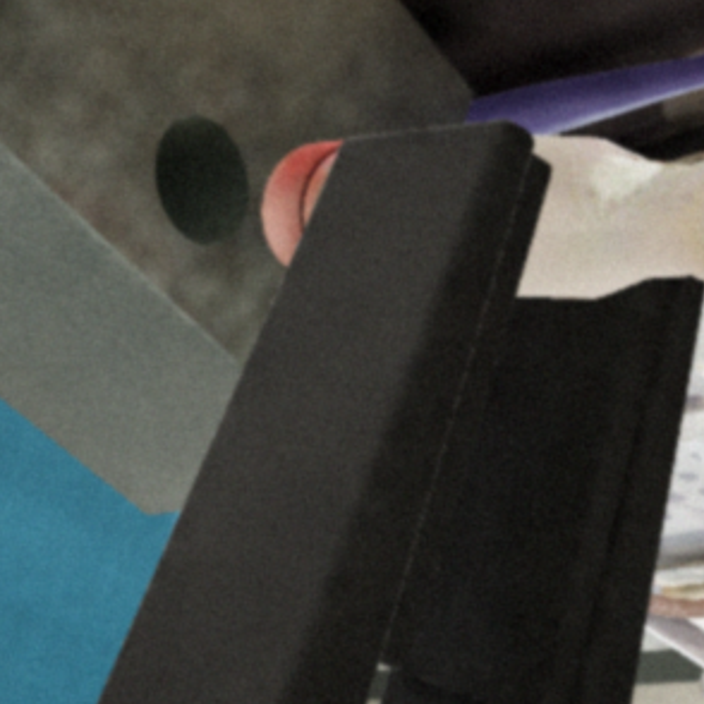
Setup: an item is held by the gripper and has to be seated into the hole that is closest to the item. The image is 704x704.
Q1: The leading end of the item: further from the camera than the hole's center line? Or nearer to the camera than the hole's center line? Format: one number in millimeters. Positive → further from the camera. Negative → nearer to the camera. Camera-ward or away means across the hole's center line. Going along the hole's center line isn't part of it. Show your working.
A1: Leading end at (311, 209), hole at (203, 180)
Gap along the axis ≈ 24.5 mm
Pushed straight in, it lands at (157, 250)
Its miss has a component of 62.2 px nearer to the camera
Scale that way ≈ 5.62 px/mm
Offset = 62.2 / 5.62 = 11.1 mm
Final answer: -11.1
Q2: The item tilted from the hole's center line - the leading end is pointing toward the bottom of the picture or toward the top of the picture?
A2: Up
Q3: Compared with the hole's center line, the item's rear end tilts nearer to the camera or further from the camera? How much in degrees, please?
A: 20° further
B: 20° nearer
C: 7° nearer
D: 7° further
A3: B
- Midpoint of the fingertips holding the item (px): (523, 201)
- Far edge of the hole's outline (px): (246, 169)
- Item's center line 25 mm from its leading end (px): (448, 212)
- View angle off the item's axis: 33°
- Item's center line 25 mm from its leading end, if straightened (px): (495, 160)
